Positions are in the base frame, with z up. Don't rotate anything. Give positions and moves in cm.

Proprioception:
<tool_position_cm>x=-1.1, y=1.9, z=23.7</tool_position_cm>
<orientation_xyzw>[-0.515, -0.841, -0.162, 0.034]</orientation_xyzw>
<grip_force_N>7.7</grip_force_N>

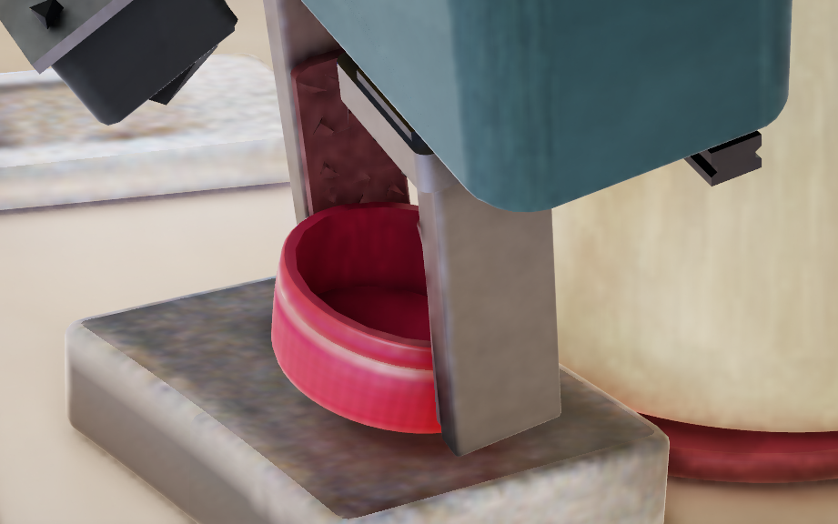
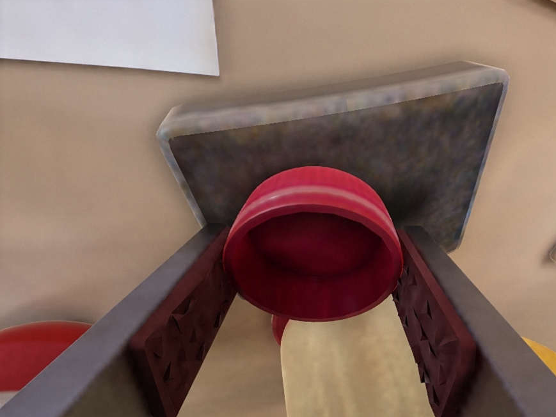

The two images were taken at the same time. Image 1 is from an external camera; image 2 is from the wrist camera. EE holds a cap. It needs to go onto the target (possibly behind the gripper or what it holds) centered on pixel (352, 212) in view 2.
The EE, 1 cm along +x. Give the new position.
x=-0.1, y=1.9, z=23.7
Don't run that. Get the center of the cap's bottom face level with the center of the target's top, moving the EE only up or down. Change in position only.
x=0.0, y=0.0, z=-0.7
